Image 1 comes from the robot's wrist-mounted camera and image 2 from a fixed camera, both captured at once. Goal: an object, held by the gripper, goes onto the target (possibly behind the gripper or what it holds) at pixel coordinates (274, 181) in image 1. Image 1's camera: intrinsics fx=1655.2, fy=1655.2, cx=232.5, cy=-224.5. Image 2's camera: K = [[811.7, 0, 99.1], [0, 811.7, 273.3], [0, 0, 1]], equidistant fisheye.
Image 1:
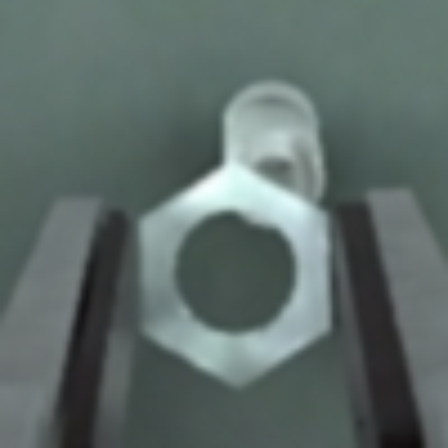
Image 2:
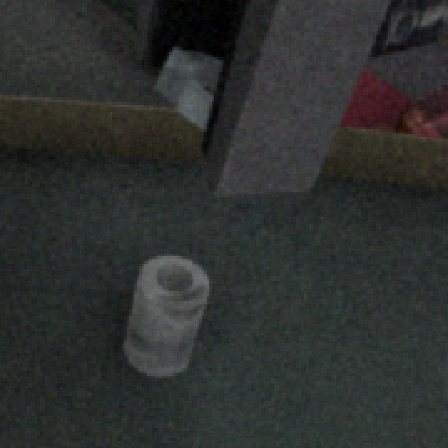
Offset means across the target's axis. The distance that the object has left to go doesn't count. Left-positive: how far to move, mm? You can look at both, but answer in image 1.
-4.2 mm
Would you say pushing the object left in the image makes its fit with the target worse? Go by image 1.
Yes
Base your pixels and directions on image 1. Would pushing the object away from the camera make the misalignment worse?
No
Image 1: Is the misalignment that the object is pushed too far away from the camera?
No
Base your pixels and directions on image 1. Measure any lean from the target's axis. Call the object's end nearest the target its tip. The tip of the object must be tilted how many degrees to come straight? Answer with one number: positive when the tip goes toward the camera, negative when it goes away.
+19°
